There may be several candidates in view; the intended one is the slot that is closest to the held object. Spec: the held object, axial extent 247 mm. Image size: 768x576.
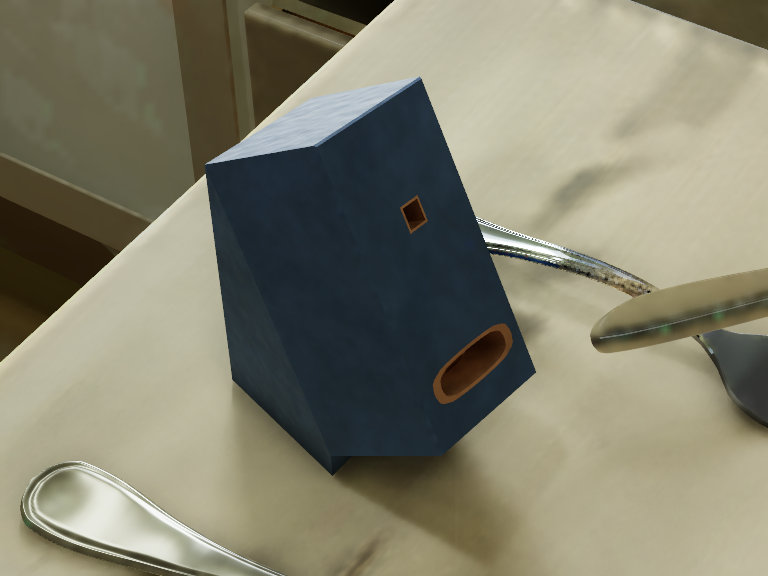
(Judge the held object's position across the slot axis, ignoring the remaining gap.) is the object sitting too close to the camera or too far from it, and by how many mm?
too close to the camera, 6 mm
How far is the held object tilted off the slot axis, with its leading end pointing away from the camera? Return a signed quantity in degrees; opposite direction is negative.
-3
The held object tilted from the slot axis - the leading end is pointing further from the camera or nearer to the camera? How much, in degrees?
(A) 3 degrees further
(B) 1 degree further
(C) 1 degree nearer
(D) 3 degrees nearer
D
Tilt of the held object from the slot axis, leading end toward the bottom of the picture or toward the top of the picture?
down
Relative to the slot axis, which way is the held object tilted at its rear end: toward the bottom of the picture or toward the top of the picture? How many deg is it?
8 degrees up
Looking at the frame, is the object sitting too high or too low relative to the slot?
Too high
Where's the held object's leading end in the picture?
(599, 329)
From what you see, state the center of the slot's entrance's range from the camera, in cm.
43.8 cm
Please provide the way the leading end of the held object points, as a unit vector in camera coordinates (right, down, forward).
[-0.73, 0.20, 0.66]
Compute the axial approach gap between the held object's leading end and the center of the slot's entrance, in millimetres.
43
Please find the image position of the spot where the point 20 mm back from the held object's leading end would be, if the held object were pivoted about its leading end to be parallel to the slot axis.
(674, 325)
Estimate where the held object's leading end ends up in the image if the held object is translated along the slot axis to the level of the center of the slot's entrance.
(455, 338)
